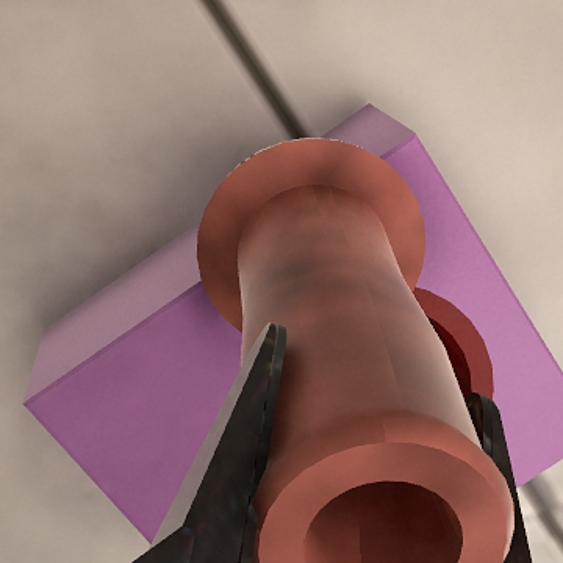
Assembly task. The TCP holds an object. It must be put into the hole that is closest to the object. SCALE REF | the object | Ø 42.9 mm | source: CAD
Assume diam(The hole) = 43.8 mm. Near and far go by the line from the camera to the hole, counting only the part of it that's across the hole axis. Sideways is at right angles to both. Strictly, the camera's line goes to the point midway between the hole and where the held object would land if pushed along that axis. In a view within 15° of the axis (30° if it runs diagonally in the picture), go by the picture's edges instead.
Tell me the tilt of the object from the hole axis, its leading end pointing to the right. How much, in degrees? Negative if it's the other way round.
6

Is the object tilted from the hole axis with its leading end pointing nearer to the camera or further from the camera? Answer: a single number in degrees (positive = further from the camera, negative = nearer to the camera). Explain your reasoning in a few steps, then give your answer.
If it were straight, the object would be seen about 19° from end-on
It's seen about 22° from end-on
Its back end leans 22 - 19 = 3° further from the camera, so its leading end points nearer to the camera
=> -3

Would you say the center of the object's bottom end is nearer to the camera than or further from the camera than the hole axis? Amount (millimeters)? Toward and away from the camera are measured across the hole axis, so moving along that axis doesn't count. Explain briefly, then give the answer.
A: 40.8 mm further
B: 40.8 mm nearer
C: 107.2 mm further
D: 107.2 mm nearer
Leading end at x=310, y=245, hole at x=372, y=400
Gap along the axis ≈ 8.2 mm
Pushed straight in, it lands at x=303, y=233
Its miss has a component of 180.0 px nearer to the camera
Scale that way ≈ 4.41 px/mm
Offset = 180.0 / 4.41 = 40.8 mm
=> B
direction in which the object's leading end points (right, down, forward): [-0.05, -0.40, 0.91]
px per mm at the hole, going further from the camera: 4.1
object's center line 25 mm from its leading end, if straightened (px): x=335, y=289
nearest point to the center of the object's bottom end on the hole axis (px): x=381, y=418
